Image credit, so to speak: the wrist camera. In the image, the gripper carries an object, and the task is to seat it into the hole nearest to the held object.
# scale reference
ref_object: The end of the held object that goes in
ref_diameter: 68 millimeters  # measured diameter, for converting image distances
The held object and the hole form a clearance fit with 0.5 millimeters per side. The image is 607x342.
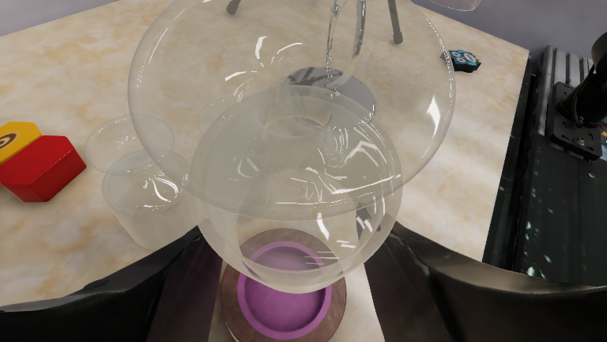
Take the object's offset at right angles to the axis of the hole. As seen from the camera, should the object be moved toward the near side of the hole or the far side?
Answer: far
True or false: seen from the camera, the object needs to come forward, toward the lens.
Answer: False
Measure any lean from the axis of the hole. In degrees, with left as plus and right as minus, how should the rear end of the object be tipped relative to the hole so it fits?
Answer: -4°
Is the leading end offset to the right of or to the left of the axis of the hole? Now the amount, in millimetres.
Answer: left, 5 mm
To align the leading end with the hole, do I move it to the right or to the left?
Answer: right
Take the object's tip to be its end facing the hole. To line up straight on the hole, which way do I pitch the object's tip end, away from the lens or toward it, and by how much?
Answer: Toward the lens, 14°
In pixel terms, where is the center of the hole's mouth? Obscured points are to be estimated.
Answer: (285, 285)
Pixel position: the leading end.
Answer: (297, 223)
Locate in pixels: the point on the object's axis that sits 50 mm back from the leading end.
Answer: (297, 190)
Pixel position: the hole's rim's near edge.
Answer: (271, 329)
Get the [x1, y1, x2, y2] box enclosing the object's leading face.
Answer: [233, 166, 362, 293]
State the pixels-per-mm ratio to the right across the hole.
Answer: 1.2
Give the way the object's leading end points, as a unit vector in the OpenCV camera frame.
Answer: [-0.01, 0.42, 0.91]
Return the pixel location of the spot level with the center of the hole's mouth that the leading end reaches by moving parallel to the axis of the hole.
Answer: (279, 285)
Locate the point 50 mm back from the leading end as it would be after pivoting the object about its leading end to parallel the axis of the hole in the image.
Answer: (315, 165)
